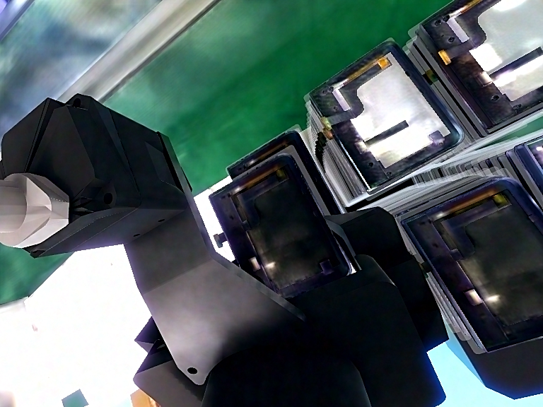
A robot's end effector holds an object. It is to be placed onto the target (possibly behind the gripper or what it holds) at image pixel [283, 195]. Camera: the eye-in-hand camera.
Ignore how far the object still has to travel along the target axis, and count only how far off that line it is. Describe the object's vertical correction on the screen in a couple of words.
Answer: Move it up
